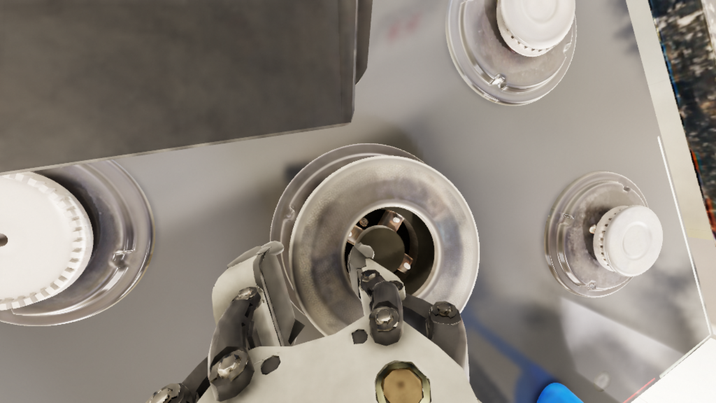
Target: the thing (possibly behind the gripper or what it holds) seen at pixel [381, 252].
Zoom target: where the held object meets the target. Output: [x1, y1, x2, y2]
[280, 103, 580, 403]
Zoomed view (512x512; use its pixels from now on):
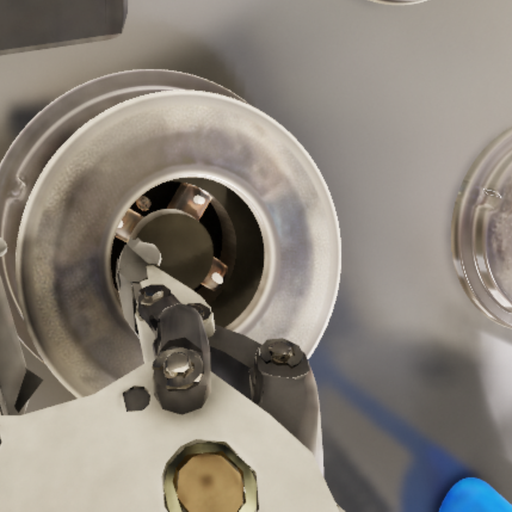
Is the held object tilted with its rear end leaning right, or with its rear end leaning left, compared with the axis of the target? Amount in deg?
Right, 1°
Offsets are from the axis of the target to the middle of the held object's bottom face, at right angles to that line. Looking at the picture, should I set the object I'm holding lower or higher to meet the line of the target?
lower
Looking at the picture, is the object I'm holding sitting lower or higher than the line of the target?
higher
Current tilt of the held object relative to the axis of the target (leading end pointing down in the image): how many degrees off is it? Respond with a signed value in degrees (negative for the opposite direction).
5
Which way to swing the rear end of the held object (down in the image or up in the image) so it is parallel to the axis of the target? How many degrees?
Down, 5°
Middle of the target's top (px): (173, 255)
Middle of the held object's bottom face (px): (189, 257)
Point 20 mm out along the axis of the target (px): (185, 269)
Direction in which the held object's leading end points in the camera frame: [-0.18, 0.03, 0.98]
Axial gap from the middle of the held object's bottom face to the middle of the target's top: 22.8 mm
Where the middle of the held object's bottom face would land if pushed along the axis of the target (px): (174, 242)
